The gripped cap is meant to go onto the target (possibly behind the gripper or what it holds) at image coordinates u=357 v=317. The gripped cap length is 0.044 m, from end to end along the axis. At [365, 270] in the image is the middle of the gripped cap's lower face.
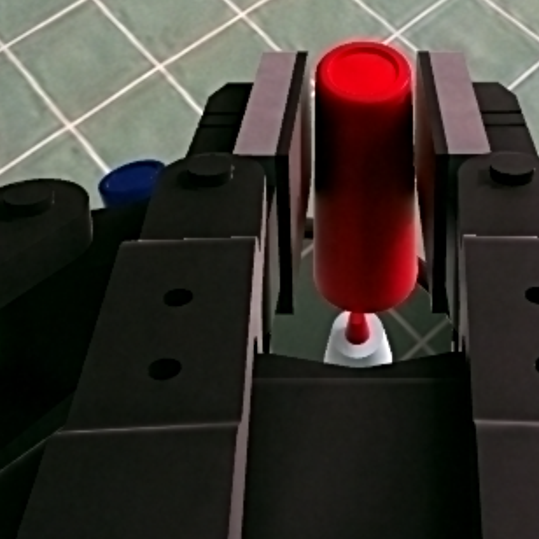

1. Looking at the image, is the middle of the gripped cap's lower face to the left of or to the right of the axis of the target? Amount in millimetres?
1.6 mm right
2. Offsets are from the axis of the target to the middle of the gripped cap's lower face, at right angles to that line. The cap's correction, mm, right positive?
-1.6 mm
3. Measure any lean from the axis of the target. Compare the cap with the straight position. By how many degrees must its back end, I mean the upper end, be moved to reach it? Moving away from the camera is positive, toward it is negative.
-11.0°
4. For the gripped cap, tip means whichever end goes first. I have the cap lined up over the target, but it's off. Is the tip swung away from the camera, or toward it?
Toward the camera.
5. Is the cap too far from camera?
No
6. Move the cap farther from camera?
Yes
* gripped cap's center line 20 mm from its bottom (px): [364, 188]
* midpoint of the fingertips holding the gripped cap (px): [363, 129]
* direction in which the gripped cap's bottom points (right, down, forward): [-0.01, 0.78, 0.63]
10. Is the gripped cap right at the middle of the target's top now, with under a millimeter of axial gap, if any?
no
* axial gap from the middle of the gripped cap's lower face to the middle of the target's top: 26.9 mm
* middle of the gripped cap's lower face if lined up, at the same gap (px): [355, 248]
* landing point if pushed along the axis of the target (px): [366, 337]
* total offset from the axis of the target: 4.4 mm
